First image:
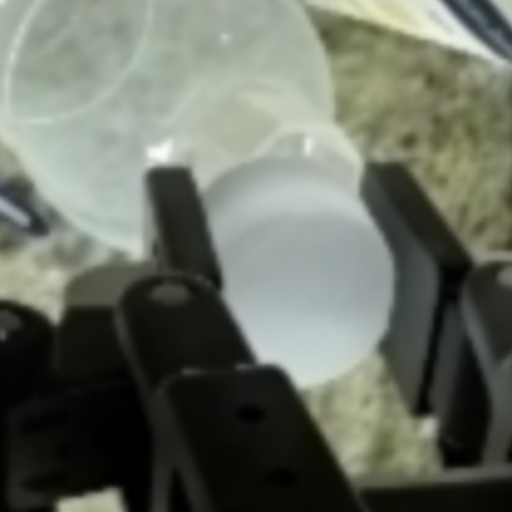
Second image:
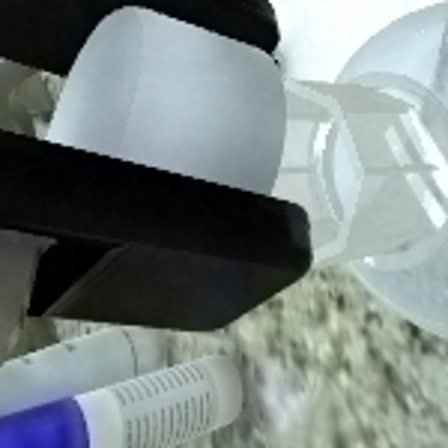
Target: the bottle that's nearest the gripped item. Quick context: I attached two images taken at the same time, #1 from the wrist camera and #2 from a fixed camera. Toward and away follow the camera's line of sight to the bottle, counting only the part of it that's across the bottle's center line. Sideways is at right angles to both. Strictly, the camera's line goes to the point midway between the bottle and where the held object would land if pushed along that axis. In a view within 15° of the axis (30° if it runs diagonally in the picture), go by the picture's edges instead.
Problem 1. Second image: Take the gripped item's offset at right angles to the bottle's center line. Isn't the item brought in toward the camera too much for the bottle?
No
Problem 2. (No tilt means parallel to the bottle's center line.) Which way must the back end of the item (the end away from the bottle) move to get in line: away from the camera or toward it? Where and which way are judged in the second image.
Toward it
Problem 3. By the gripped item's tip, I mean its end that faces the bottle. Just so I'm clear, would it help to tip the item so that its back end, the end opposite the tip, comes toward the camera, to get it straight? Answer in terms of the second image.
Yes
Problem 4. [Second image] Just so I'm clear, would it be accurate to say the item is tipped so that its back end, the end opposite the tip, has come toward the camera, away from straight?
No
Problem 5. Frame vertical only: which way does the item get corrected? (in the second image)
Toward the bottom
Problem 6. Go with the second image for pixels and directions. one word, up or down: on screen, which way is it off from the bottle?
up
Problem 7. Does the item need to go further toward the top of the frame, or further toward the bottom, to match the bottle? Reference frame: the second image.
Further toward the bottom
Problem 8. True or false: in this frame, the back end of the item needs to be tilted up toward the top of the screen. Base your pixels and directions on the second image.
False
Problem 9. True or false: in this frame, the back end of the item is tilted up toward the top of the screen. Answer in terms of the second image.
True
